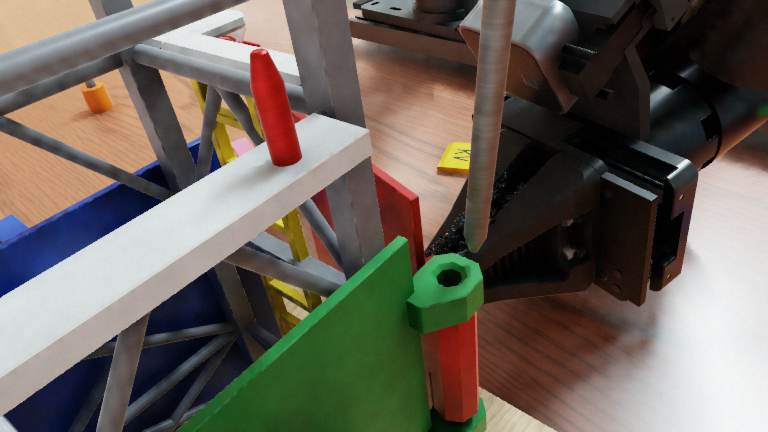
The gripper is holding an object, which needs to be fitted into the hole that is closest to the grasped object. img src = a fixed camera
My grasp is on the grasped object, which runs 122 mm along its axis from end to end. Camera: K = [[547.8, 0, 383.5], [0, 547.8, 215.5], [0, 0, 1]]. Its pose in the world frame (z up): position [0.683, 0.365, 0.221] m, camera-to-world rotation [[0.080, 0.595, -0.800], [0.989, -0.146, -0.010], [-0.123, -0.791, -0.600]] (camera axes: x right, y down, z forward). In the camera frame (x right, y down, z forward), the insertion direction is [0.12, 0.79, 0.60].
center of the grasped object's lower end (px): [473, 250]
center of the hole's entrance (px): [449, 274]
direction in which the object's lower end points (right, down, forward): [0.04, 0.72, 0.69]
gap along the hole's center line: 0.0041 m
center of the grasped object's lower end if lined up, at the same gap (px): [448, 263]
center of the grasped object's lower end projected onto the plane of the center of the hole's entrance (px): [474, 261]
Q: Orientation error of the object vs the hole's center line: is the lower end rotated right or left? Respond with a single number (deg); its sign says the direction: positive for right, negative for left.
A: -5.0
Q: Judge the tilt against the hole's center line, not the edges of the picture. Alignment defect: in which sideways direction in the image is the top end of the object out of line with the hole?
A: Right
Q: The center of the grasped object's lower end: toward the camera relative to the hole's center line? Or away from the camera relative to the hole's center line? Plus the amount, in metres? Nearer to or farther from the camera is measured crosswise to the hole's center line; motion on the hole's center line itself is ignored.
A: away, 0.0047 m
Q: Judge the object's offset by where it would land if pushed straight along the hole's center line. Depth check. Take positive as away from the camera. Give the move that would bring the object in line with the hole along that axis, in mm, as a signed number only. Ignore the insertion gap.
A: -4.7
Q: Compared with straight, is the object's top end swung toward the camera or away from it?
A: The top end is swung toward the camera.
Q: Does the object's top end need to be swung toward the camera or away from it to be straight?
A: The top end needs to be swung away from the camera.
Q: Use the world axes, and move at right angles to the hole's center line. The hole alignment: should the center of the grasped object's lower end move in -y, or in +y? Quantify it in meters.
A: -y, 0.0074 m
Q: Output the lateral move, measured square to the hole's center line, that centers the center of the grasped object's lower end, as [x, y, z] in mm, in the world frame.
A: [3.5, -7.4, 0.0]
